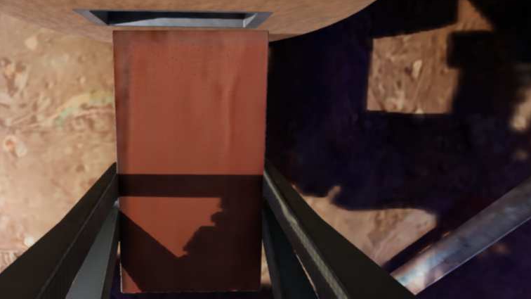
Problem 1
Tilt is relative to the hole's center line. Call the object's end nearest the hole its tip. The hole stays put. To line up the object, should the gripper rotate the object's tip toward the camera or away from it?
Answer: Rotate the tip 3° away from the camera.
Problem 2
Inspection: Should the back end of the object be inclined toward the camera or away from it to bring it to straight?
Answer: The back end should be inclined 3° toward the camera.
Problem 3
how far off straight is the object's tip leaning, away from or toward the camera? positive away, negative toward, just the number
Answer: -3°
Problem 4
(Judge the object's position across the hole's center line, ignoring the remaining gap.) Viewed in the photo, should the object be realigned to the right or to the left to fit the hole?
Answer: Left
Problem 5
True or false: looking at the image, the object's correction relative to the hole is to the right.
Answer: False
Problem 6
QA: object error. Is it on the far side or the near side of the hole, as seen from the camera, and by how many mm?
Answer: Far side, 3.9 mm
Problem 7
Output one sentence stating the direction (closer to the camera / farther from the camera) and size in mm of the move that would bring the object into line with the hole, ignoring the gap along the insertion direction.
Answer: Move it 3.9 mm closer to the camera.
